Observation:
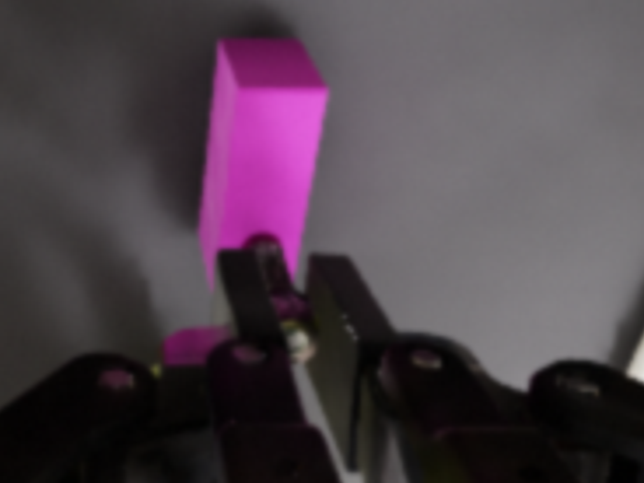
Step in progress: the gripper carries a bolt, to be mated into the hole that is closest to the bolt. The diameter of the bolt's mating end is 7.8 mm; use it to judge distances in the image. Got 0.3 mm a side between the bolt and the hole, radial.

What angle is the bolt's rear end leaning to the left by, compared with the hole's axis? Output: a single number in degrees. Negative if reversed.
2
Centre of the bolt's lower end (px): (264, 256)
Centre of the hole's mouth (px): (261, 249)
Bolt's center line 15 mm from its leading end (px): (278, 307)
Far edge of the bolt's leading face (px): (268, 270)
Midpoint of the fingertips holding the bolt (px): (275, 299)
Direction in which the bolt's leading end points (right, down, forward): [-0.04, -0.53, 0.85]
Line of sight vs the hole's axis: 39°
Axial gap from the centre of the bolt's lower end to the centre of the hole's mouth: 2.2 mm
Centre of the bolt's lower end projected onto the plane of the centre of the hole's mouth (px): (261, 249)
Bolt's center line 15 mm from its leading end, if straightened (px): (279, 306)
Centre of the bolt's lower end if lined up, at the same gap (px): (263, 255)
